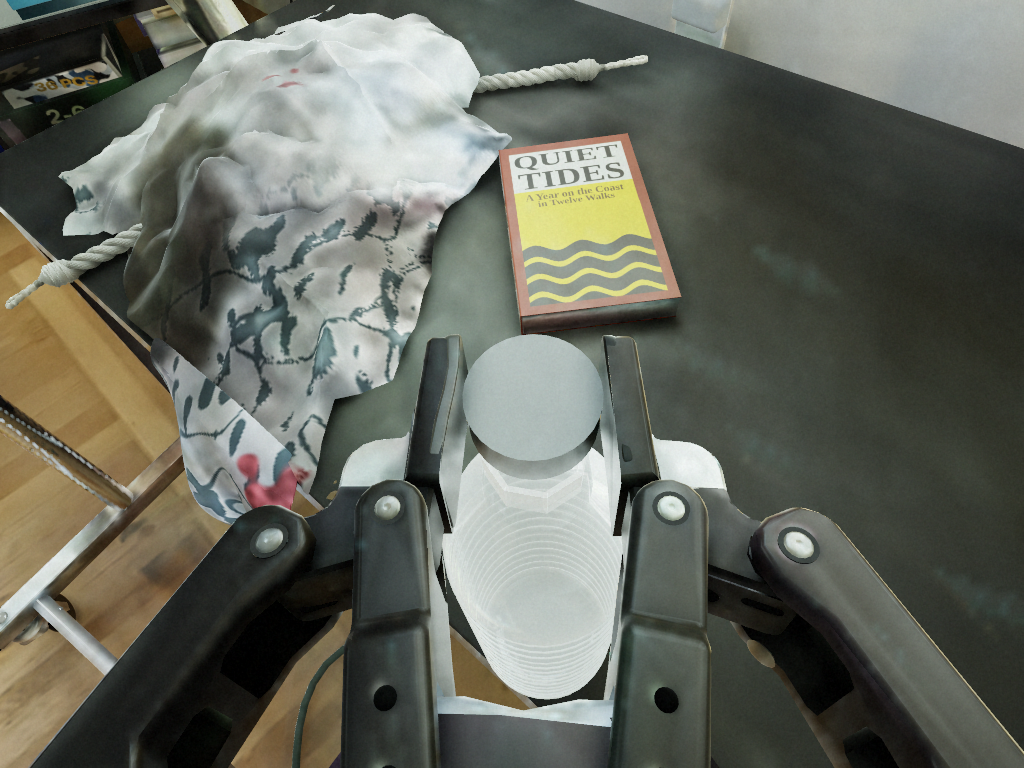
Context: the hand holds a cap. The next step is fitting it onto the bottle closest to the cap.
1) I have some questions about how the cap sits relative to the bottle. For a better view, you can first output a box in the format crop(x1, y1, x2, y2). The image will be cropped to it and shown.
crop(430, 300, 660, 530)
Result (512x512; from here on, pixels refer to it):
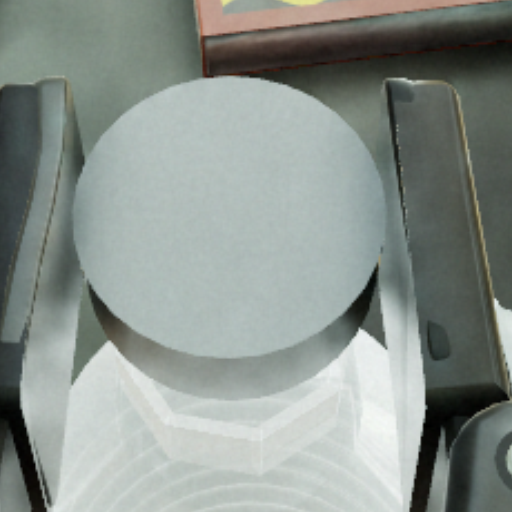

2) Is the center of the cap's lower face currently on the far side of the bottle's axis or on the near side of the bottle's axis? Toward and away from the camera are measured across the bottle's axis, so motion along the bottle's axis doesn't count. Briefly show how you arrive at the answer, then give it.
Bottom at [230, 261], bottle at [234, 330]
Gap along the axis ≈ 4.4 mm
Pushed straight on, it lands at [231, 283]
Its miss has a component of 47.7 px to the far side
Scale that way ≈ 8.49 px/mm
Offset = 47.7 / 8.49 = 5.6 mm
Answer: Far side

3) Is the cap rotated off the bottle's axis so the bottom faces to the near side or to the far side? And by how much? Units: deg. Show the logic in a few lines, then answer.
If it were straight, the cap would be seen about 31° from end-on
It's seen about 24° from end-on
Its tail end leans 31 - 24 = 7° to the near side, so its bottom points to the far side
Answer: Far side, 7°
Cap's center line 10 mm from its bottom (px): [228, 218]
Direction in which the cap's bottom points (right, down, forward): [0.05, 0.46, 0.89]
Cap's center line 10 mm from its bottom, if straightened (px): [227, 208]
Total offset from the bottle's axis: 5.6 mm
